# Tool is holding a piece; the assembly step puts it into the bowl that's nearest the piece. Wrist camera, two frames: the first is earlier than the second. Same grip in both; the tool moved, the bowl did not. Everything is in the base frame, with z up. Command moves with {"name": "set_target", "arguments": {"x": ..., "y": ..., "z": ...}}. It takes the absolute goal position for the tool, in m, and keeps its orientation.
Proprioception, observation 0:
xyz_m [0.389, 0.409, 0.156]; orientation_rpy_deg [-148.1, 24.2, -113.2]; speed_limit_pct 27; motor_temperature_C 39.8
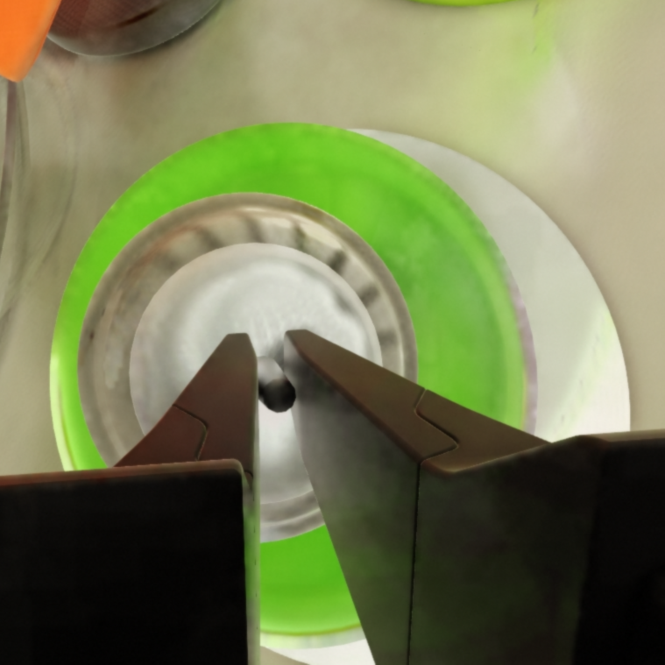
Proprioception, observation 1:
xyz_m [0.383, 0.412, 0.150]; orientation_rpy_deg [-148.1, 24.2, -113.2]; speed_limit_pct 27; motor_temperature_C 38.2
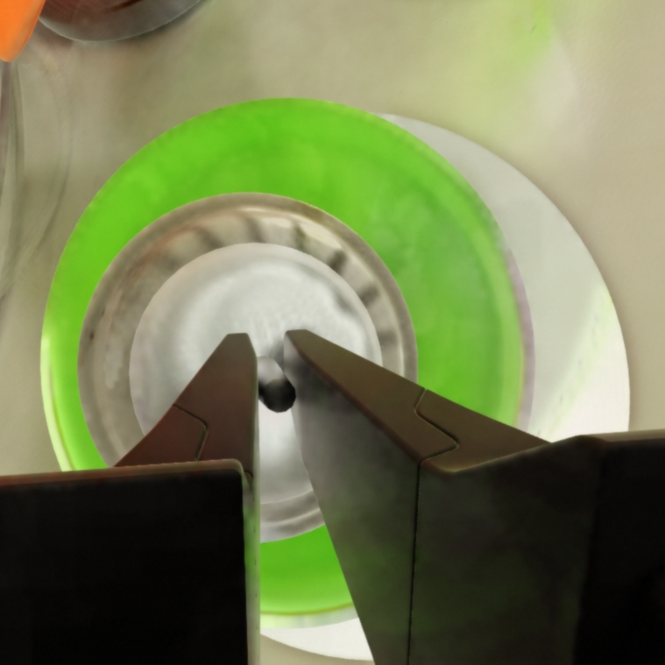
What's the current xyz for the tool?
[0.383, 0.412, 0.150]
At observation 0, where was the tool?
[0.389, 0.409, 0.156]
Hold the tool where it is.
{"name": "set_target", "arguments": {"x": 0.383, "y": 0.412, "z": 0.150}}
